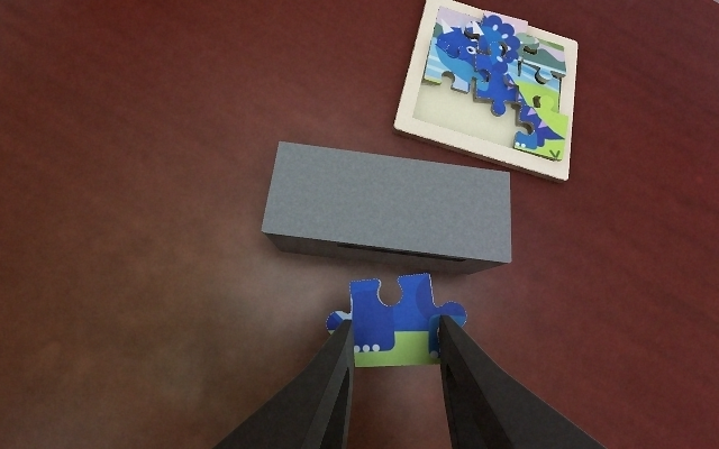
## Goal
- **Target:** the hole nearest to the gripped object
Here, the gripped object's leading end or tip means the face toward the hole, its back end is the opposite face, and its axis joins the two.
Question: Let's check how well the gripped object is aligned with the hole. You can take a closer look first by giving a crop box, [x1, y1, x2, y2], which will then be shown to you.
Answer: [290, 159, 580, 449]
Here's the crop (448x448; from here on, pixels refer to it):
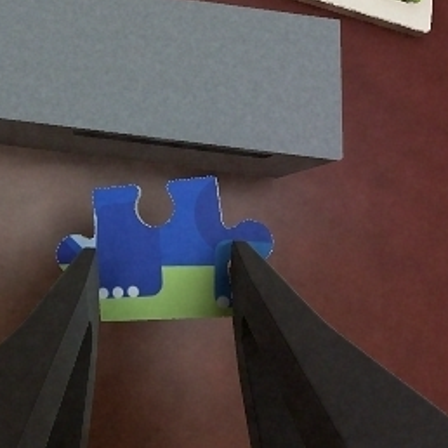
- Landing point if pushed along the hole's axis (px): (157, 132)
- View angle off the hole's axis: 78.4°
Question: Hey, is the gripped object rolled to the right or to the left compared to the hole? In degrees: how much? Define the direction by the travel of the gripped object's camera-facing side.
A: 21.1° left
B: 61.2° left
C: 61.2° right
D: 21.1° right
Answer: A
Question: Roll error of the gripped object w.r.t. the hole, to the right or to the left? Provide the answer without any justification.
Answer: Left
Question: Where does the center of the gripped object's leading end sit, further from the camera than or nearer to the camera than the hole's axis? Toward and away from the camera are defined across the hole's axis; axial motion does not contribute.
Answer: Nearer
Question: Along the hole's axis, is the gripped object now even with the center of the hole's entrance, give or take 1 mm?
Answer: No
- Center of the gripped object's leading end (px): (153, 183)
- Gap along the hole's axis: 12 mm
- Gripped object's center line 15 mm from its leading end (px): (159, 249)
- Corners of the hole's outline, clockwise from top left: (73, 130), (274, 155), (265, 158), (73, 134)
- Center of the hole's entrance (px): (172, 144)
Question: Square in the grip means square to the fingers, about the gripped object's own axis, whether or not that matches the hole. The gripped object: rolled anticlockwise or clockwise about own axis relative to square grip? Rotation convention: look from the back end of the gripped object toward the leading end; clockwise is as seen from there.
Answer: Anticlockwise
